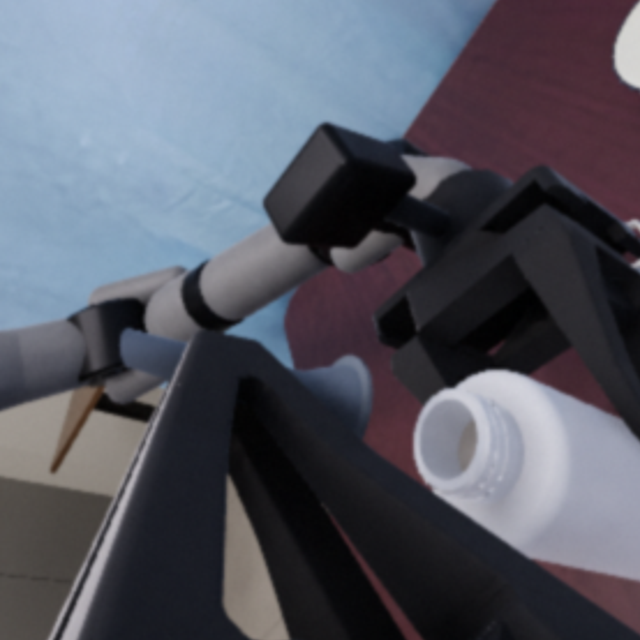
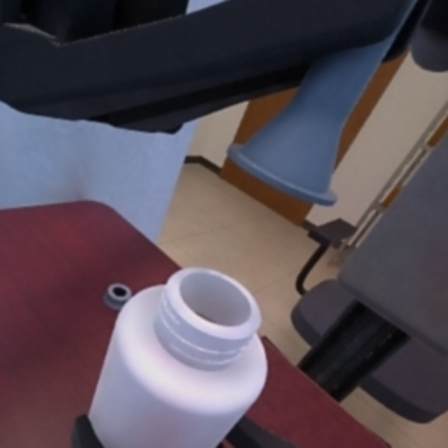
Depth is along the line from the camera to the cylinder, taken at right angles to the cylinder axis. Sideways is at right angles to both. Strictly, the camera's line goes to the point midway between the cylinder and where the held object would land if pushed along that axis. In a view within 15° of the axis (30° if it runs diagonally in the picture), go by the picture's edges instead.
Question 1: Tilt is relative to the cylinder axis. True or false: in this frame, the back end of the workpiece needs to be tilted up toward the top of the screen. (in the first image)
True
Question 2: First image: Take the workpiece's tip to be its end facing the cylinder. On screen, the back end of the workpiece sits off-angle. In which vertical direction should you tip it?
Up
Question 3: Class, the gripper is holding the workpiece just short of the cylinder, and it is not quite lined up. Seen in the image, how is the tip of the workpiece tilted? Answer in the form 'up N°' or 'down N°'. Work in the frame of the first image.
up 1.8°
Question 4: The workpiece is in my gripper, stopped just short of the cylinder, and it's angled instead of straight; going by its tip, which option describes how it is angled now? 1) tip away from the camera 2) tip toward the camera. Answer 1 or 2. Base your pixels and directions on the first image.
2
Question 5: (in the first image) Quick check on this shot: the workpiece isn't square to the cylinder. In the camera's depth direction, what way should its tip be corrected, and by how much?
Away from the camera, 3.7°
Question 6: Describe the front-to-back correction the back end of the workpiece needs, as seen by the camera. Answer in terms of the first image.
Leaning toward the camera
